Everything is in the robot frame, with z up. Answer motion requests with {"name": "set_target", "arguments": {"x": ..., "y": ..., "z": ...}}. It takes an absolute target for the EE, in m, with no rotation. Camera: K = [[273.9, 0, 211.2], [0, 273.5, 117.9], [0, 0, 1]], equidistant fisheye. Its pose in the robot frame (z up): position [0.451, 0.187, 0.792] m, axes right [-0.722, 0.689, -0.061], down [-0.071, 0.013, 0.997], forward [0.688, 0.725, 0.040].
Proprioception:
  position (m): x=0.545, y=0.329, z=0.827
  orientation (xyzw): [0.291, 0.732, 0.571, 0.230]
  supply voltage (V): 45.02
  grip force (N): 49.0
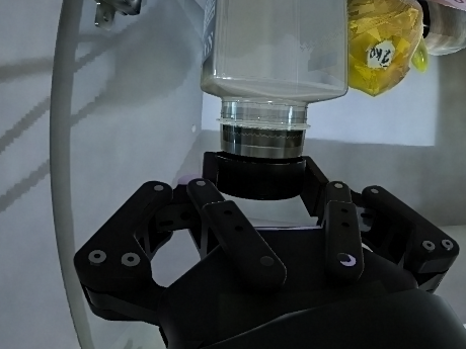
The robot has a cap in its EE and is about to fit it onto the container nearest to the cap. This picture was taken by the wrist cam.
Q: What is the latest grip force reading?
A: 49.0 N
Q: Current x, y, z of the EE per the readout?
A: x=0.545, y=0.329, z=0.827
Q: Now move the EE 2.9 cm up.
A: {"name": "set_target", "arguments": {"x": 0.545, "y": 0.329, "z": 0.856}}
